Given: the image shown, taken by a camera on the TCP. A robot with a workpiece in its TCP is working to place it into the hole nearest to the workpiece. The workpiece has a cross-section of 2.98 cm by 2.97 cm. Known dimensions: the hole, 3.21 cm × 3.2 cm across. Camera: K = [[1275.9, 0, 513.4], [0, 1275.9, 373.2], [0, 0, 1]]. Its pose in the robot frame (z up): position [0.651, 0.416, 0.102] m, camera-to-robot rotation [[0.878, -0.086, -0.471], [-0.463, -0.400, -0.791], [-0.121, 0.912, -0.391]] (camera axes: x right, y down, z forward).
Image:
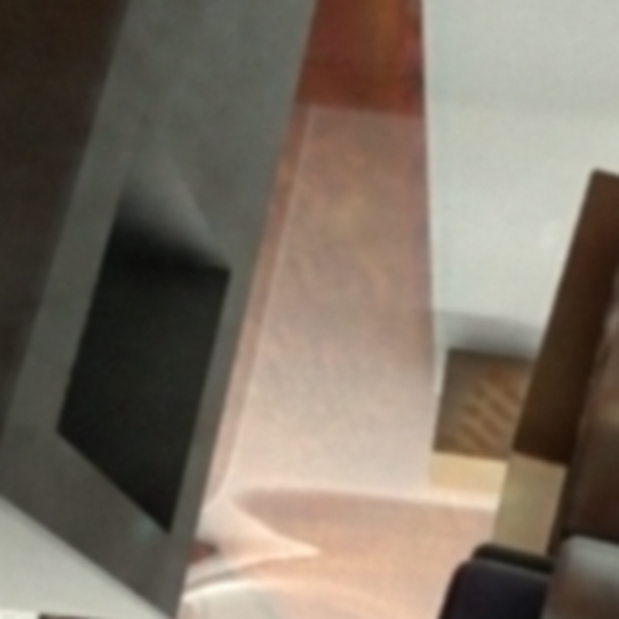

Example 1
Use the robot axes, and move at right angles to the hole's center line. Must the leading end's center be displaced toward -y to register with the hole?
no
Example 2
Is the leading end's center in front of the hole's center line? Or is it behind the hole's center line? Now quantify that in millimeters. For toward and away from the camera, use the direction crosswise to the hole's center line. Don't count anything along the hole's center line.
behind, 1.7 mm
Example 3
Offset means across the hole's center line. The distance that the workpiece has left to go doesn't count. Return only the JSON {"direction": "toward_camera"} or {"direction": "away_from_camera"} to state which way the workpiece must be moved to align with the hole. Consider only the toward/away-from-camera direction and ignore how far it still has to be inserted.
{"direction": "toward_camera"}
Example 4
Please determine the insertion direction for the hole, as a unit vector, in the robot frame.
[-0.91, 0.42, 0.00]
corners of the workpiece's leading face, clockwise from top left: (592, 164), (556, 316), (486, 558), (509, 449)
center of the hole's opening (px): (157, 336)
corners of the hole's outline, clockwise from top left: (143, 108), (232, 269), (169, 536), (54, 430)
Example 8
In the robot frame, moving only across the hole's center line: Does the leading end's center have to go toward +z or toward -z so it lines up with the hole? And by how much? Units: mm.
+z, 0.5 mm
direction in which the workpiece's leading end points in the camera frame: [-0.96, -0.27, 0.04]
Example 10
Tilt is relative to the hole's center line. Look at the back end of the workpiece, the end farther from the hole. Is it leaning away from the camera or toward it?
Away
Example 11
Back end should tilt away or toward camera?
toward
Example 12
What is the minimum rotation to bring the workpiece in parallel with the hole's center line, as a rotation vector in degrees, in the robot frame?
[3, 8, 7]
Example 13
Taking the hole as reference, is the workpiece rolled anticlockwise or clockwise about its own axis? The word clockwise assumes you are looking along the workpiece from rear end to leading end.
clockwise
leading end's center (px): (536, 372)
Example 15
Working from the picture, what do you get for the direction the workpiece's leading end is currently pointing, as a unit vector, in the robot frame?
[-0.84, 0.52, -0.14]
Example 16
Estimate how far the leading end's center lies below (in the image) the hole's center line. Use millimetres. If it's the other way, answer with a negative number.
0.1
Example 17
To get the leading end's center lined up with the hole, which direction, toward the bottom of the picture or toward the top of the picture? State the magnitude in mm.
up, 0.1 mm
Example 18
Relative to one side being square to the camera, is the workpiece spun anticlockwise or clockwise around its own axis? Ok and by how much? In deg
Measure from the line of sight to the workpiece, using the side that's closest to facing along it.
clockwise, 26°
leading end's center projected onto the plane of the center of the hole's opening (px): (163, 338)
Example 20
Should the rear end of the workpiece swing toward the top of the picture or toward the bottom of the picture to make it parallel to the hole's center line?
up
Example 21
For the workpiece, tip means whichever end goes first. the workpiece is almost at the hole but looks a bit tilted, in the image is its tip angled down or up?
its tip is angled up.
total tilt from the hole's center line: 11°
